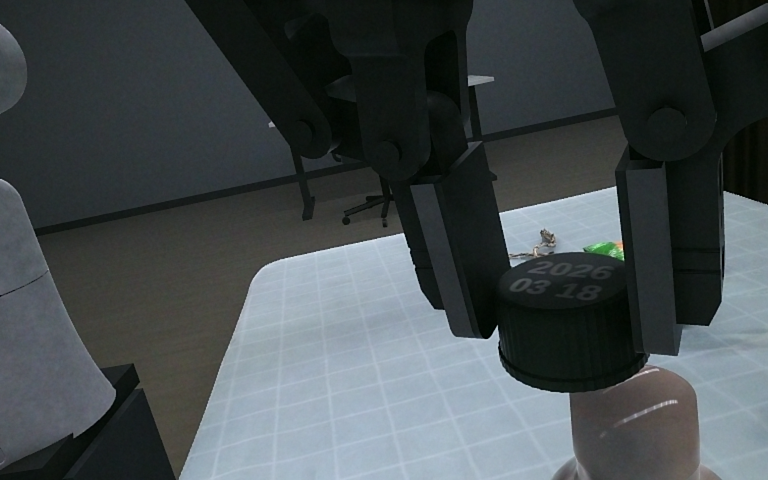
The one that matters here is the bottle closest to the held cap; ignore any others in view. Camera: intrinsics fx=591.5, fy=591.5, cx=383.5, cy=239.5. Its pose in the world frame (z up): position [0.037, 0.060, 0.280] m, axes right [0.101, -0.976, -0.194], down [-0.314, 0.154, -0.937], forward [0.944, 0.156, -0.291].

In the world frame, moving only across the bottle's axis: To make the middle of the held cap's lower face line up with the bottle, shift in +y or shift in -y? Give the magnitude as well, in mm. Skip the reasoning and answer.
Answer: -y, 10.5 mm
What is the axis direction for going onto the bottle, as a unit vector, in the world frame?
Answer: [0.00, 0.00, -1.00]
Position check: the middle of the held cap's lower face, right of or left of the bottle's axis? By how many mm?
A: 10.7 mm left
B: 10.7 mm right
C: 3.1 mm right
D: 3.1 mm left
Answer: A
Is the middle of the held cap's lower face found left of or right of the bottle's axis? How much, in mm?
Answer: left, 10.7 mm
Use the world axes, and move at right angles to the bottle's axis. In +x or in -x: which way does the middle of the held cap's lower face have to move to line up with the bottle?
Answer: -x
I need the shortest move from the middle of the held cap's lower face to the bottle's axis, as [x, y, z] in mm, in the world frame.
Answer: [-1.9, -10.5, 0.0]
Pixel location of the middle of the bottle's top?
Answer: x=630, y=393
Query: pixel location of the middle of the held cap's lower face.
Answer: x=572, y=349
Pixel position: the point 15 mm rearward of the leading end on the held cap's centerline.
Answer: x=563, y=286
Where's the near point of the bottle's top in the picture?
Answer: x=636, y=431
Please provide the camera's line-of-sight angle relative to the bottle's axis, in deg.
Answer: 56°
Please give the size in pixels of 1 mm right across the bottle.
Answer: 5.1
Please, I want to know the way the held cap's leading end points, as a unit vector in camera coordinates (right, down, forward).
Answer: [0.22, 0.91, 0.34]
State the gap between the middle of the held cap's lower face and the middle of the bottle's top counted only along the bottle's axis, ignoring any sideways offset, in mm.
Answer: 11.0 mm
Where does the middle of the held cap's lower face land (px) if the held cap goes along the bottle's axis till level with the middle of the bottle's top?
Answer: x=577, y=394
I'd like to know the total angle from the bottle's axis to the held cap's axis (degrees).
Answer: 3°
